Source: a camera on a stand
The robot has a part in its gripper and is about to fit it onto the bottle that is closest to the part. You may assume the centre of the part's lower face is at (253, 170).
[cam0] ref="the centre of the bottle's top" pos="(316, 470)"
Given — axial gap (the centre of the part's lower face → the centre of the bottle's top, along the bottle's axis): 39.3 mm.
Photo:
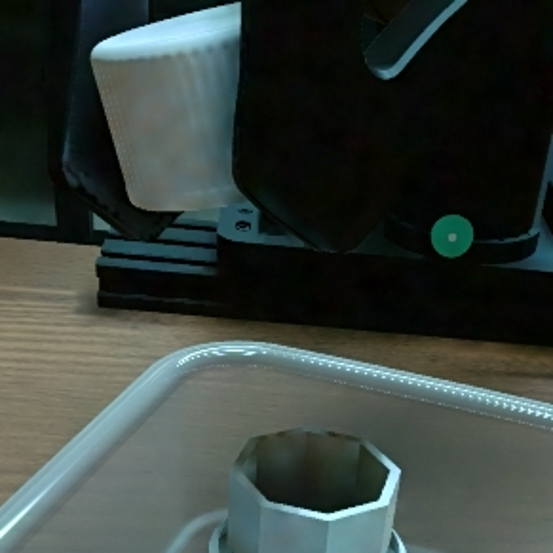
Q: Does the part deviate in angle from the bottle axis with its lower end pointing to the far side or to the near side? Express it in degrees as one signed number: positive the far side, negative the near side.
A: -5
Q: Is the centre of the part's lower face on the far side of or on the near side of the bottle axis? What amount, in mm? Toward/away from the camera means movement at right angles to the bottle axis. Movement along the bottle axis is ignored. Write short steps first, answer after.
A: Lower end at (253, 170), bottle at (316, 470)
Gap along the axis ≈ 39.3 mm
Pushed straight on, it lands at (242, 458)
Its miss has a component of 5.6 px to the far side
Scale that way ≈ 3.79 px/mm
Offset = 5.6 / 3.79 = 1.5 mm
=> 1.5 mm to the far side
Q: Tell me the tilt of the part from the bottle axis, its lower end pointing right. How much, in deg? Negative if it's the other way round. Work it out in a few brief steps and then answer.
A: Lower end at (253, 170)
10 mm back along its center line: (231, 77)
If it were straight, that would be at (257, 77)
The difference has a component of 26.3 px left
At about 9.1 px/mm, that's 26.3 / 9.1 = 2.9 mm
Its upper end leans asin(2.9 / 10) = 17° that way, so its lower end points right
=> 17
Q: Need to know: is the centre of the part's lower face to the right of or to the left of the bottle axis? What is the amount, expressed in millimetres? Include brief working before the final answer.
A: Lower end at (253, 170), bottle at (316, 470)
Gap along the axis ≈ 39.3 mm
Pushed straight on, it lands at (242, 458)
Its miss has a component of 75.0 px left
Scale that way ≈ 7.12 px/mm
Offset = 75.0 / 7.12 = 10.5 mm
=> 10.5 mm left
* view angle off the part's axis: 79°
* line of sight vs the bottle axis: 58°
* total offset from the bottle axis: 10.6 mm
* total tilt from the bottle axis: 17°
